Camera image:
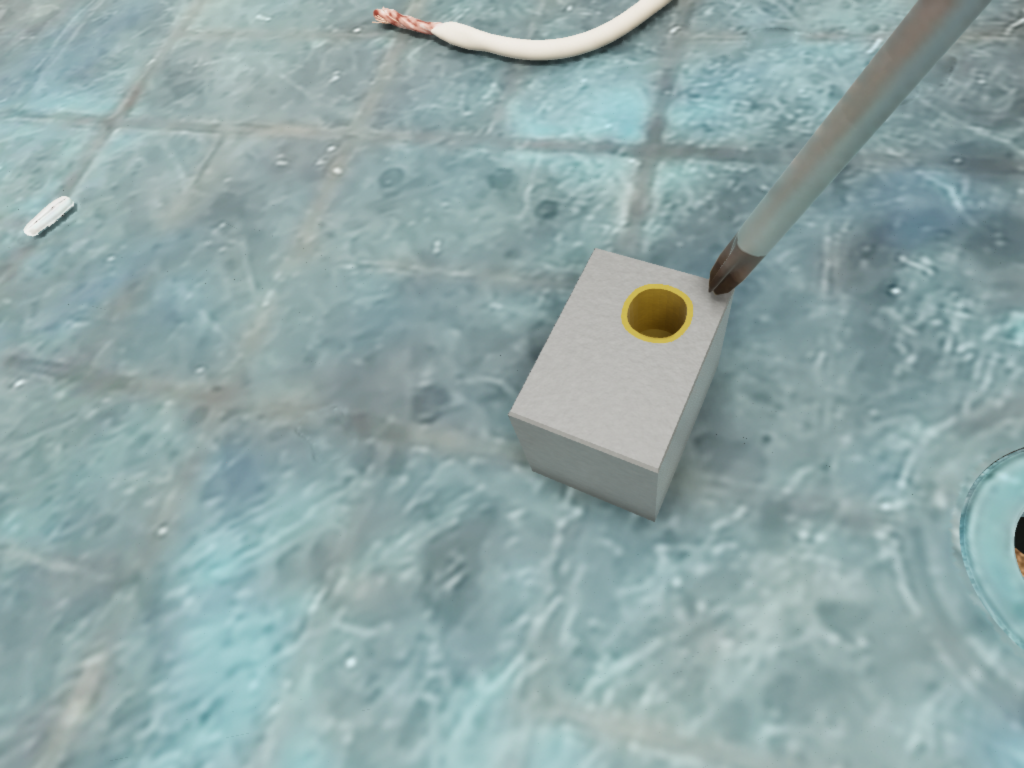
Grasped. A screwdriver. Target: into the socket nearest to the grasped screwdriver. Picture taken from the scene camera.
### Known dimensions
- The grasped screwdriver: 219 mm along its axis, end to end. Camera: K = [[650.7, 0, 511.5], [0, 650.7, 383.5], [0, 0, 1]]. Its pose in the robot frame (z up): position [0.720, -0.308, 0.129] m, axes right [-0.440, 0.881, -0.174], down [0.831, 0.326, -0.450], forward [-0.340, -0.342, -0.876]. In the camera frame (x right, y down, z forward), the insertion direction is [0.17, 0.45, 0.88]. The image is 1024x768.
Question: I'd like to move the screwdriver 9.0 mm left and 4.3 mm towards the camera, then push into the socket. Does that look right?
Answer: Not yet. Swing the screwdriver's back end 22° left and 5° towards the camera, pivoting on its leading end. Then make that move, and slide it straight in.
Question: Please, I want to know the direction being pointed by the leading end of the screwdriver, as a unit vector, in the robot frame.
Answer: [0.18, -0.34, -0.92]
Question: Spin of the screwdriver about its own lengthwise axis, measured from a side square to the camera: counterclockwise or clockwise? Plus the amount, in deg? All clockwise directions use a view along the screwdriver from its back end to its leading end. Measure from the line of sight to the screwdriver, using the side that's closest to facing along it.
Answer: Counterclockwise, 26°
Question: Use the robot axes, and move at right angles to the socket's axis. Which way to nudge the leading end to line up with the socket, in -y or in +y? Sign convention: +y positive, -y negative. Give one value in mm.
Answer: -7.6
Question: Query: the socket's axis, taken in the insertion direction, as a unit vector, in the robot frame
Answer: [0.00, 0.00, -1.00]
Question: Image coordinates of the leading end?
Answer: [712, 290]
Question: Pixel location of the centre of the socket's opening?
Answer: [657, 312]
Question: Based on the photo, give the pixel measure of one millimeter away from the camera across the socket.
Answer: 4.8
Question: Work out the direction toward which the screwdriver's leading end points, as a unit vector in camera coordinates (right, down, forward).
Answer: [-0.22, 0.46, 0.86]
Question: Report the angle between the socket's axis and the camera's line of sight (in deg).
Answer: 33°
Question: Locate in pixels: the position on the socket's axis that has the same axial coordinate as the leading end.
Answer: [657, 307]
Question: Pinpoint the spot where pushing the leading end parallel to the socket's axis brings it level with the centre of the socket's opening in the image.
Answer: [711, 296]
